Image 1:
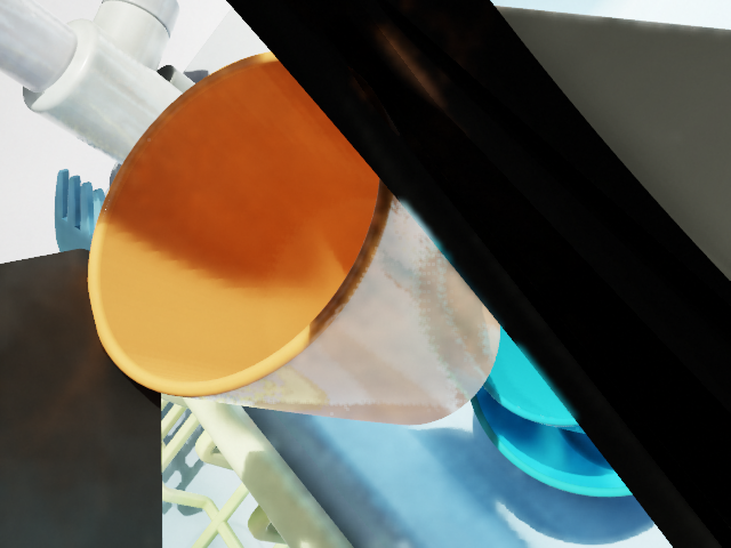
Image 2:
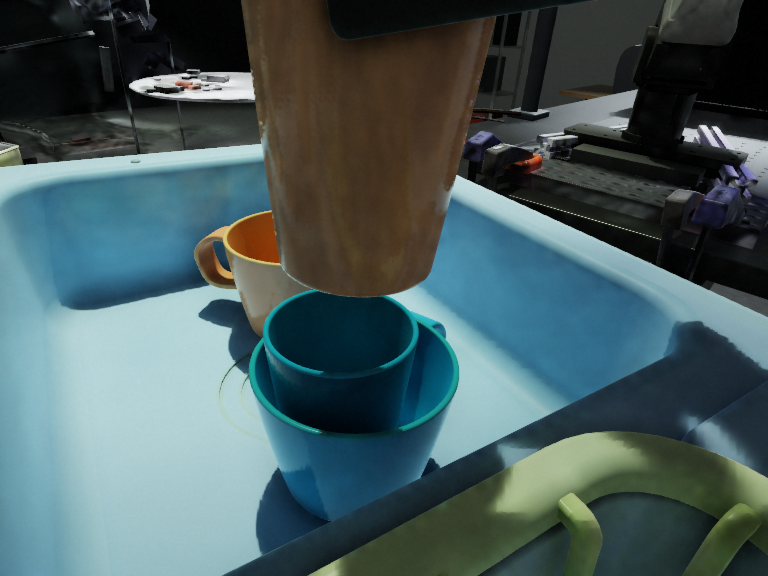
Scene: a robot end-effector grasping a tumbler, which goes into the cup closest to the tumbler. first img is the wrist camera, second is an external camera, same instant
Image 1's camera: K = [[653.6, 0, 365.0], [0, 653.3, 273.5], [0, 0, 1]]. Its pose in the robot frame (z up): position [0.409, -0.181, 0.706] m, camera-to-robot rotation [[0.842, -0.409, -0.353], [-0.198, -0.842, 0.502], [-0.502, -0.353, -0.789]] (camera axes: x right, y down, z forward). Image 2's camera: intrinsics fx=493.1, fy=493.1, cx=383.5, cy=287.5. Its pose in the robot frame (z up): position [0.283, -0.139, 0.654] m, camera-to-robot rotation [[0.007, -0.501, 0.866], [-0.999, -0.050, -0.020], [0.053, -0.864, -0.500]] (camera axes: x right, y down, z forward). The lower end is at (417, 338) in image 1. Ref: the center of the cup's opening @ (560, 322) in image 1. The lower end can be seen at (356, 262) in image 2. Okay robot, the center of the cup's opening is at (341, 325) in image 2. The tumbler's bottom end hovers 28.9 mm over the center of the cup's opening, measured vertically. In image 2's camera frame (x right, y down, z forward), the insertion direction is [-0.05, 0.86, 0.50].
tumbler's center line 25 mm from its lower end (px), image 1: (346, 291)
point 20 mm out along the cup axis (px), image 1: (530, 289)
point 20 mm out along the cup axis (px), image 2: (342, 257)
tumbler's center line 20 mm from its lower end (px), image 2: (361, 163)
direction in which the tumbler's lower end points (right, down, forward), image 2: [-0.08, 0.88, 0.47]
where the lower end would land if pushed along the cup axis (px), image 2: (353, 374)
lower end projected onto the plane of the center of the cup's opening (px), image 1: (478, 376)

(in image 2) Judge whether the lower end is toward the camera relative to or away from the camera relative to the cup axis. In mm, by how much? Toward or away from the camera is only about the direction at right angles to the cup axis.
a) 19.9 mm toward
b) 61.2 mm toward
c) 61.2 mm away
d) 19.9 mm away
a

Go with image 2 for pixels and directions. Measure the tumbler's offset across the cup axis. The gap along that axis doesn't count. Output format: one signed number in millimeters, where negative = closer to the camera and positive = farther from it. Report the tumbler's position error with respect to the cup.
-19.9

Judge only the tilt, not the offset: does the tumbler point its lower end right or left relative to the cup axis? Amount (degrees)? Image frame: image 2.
1° left

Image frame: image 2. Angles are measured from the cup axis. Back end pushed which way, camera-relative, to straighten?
Toward the camera.

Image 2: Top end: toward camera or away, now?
away

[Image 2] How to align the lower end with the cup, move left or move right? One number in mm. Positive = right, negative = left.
-3.0

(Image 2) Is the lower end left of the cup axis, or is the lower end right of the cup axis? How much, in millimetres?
3.0 mm right
